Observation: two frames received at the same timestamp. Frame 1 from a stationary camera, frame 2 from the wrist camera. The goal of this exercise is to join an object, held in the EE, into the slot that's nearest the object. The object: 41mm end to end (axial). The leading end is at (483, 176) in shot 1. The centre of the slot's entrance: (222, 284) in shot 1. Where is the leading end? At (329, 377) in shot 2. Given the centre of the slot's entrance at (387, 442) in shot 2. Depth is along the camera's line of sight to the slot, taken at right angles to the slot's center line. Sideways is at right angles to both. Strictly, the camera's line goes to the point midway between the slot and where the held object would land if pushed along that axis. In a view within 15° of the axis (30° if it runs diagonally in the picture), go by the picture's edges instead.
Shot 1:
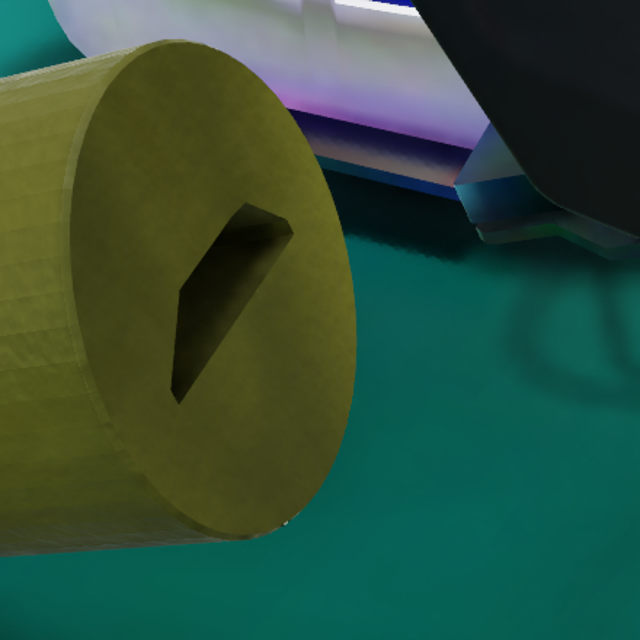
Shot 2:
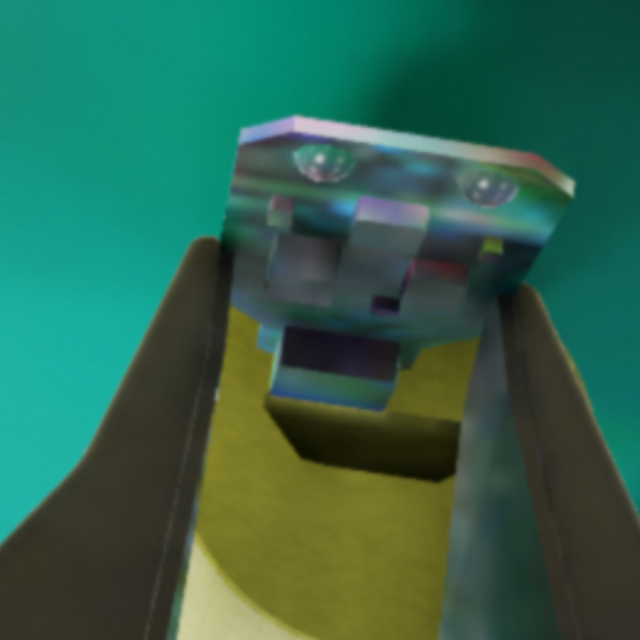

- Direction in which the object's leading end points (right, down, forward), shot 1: [-0.71, 0.17, 0.68]
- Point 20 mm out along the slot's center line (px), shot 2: (427, 374)
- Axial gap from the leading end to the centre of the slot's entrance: 19.1 mm
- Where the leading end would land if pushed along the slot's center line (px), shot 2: (300, 442)
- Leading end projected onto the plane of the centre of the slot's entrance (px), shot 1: (254, 216)
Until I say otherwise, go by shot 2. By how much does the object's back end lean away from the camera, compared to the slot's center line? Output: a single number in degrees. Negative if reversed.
0
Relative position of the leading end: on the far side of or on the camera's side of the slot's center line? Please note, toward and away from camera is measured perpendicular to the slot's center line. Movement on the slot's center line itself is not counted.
Camera's side
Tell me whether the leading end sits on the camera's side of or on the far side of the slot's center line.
Camera's side
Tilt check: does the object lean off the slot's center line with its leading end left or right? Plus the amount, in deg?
Right, 1°
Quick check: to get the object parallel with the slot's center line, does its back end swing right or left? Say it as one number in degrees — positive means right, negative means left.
1
